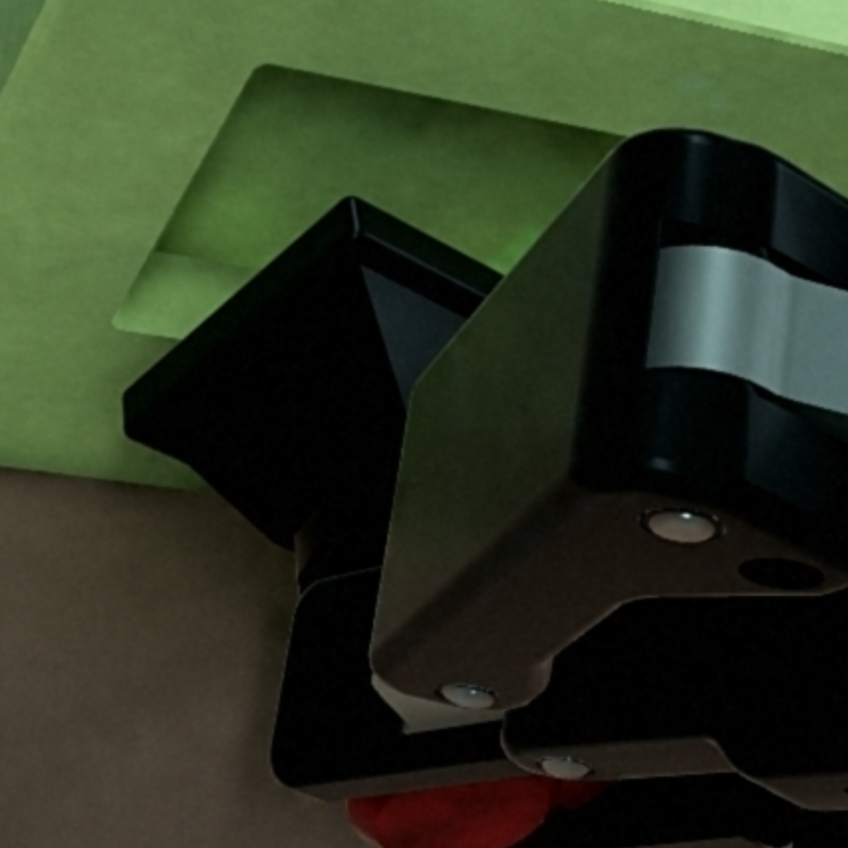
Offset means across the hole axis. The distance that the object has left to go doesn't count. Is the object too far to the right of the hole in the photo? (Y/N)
N
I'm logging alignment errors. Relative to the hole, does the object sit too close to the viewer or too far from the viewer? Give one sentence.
It sits too far from the viewer.
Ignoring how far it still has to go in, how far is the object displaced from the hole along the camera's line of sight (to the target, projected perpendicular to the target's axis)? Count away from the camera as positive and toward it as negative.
+11.2 mm
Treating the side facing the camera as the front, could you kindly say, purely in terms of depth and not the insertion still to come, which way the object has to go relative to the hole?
Toward the front
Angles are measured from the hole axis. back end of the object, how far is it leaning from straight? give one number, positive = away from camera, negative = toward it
-3°
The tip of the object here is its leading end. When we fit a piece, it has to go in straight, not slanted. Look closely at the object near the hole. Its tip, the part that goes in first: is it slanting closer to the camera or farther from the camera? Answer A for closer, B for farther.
B
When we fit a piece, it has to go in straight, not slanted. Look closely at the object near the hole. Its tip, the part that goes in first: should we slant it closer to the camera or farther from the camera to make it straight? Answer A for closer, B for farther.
A
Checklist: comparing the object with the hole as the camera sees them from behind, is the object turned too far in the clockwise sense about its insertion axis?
Yes
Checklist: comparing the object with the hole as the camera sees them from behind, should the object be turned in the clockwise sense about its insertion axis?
No
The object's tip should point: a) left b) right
a
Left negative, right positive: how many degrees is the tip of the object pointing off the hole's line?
2°
